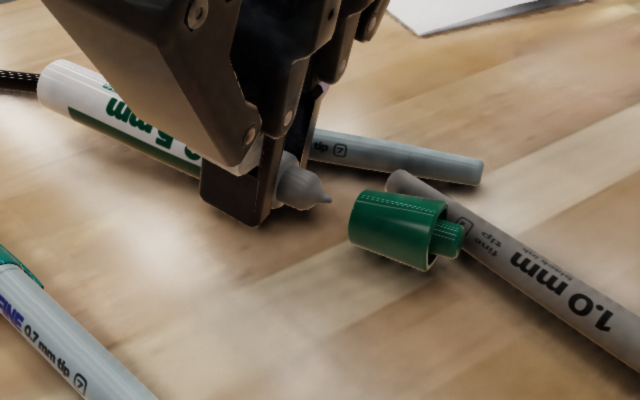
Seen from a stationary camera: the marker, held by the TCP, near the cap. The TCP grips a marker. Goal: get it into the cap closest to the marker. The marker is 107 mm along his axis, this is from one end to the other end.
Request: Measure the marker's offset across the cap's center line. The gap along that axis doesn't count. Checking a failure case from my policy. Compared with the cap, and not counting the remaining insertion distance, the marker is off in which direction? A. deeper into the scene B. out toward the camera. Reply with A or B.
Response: A

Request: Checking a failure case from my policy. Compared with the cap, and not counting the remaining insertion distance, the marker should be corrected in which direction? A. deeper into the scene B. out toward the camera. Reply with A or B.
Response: B

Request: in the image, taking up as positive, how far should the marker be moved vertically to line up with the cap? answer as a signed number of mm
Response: -1.8 mm

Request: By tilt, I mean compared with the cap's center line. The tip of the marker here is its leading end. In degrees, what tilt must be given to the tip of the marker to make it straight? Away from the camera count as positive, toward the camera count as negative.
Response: -4°

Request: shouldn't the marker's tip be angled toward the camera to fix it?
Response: yes

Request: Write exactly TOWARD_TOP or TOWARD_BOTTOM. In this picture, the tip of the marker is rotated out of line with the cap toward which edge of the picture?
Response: TOWARD_BOTTOM

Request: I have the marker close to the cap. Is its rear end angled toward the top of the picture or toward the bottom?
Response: Top

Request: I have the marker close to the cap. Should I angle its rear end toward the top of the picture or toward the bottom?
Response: Bottom
